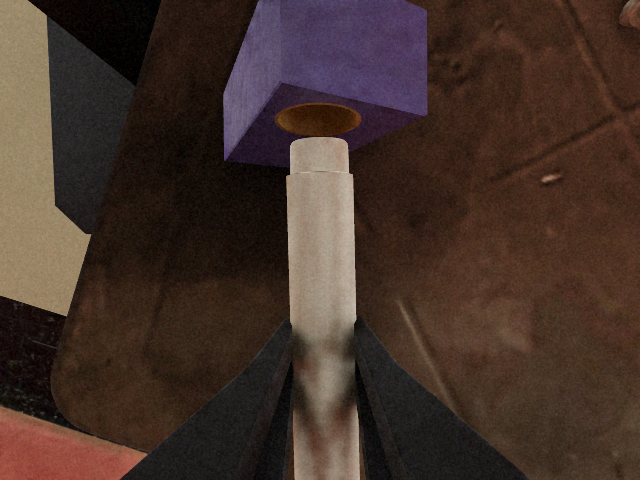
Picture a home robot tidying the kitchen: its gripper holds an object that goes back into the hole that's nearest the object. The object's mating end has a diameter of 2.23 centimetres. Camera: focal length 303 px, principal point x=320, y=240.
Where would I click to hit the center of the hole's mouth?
x=318, y=121
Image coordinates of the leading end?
x=318, y=143
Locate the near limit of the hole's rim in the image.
x=317, y=104
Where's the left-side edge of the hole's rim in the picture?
x=278, y=122
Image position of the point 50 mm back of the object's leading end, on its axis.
x=322, y=292
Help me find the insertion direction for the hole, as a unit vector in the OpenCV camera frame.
[-0.01, -1.00, -0.01]
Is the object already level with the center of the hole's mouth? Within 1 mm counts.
no
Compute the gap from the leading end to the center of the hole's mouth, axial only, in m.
0.0105 m
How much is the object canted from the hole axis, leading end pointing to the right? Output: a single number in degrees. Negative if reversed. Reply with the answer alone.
-1
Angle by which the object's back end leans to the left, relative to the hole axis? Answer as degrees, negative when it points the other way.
-1
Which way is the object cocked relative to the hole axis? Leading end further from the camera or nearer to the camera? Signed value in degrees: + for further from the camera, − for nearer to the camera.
-5
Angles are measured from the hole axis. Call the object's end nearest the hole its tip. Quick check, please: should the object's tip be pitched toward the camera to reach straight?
No
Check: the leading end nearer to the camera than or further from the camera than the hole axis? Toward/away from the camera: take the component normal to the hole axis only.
nearer
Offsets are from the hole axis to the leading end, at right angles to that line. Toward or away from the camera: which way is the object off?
Toward the camera
